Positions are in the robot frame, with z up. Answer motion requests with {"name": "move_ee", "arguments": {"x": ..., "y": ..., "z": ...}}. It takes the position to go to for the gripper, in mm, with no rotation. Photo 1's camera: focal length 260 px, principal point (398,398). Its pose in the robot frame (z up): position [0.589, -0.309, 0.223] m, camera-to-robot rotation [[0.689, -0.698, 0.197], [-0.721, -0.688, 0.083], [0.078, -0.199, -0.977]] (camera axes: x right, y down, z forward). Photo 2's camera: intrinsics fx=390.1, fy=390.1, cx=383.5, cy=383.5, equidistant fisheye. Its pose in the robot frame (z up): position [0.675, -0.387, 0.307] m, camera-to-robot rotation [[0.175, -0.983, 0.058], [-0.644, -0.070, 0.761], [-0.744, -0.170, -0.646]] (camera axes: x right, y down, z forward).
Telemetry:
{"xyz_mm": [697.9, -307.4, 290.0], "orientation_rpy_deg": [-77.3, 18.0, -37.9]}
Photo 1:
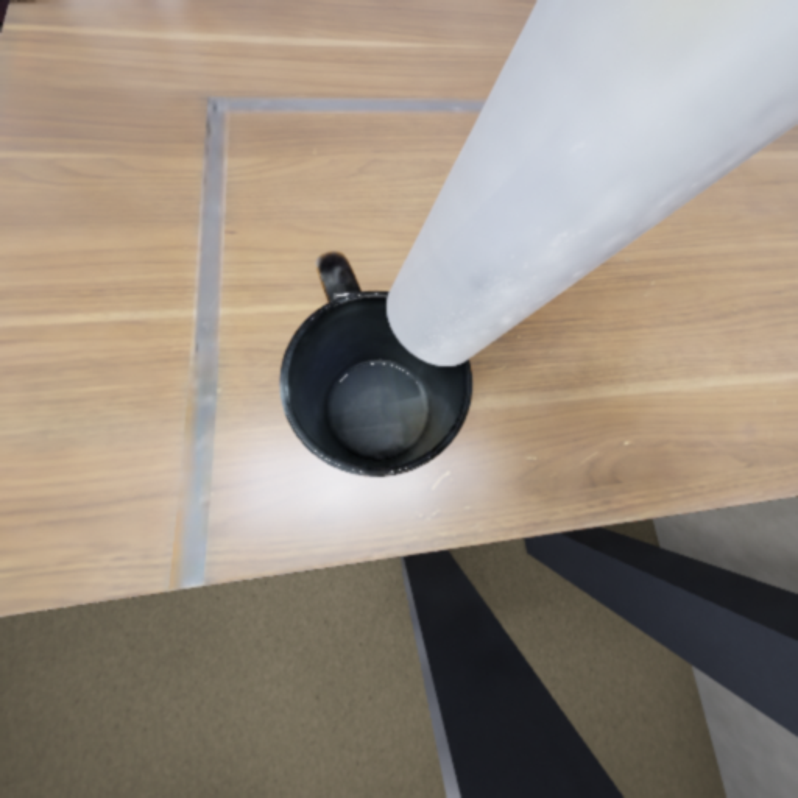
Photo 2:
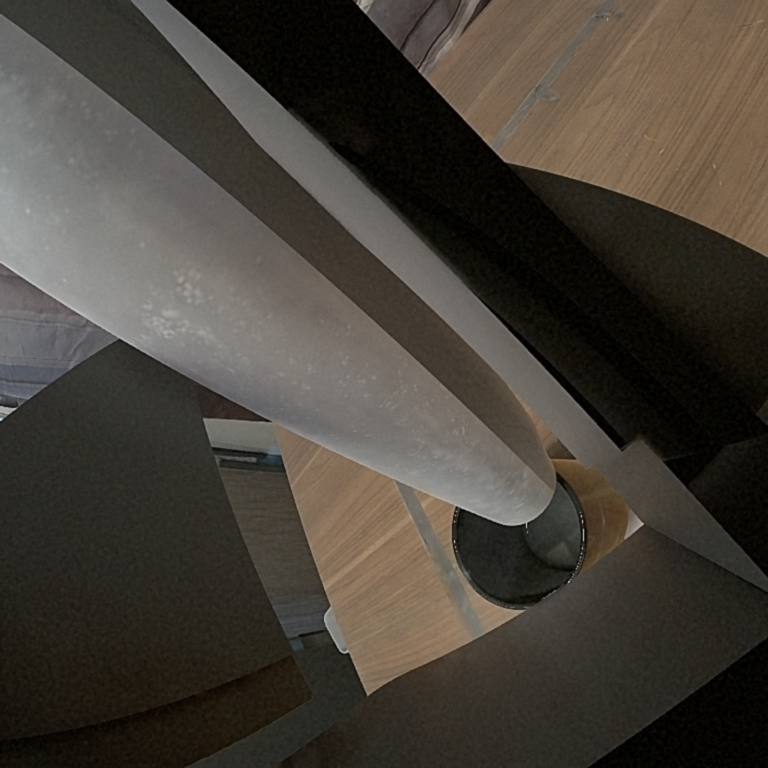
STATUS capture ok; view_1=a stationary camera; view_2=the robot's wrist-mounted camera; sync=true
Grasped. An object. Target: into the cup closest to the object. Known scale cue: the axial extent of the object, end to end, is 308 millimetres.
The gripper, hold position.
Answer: {"name": "move_ee", "arguments": {"x": 697.9, "y": -307.4, "z": 290.0}}
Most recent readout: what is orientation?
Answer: [-77.3, 18.0, -37.9]
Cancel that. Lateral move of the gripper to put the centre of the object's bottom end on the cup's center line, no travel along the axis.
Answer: {"name": "move_ee", "arguments": {"x": 665.3, "y": -305.3, "z": 290.0}}
